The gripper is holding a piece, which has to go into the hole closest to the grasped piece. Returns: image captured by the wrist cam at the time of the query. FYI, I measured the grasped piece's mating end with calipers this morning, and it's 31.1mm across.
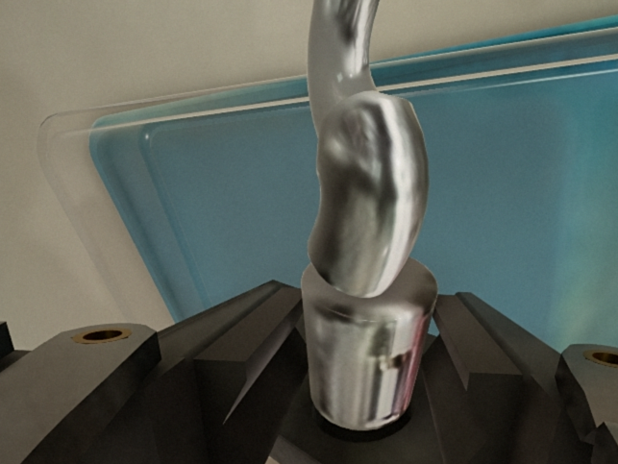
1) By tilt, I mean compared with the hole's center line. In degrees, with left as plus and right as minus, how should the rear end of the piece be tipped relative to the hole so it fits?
+7°

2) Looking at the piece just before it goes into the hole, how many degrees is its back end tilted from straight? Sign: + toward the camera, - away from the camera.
+10°

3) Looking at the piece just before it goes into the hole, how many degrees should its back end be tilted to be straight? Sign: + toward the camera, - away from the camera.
-10°
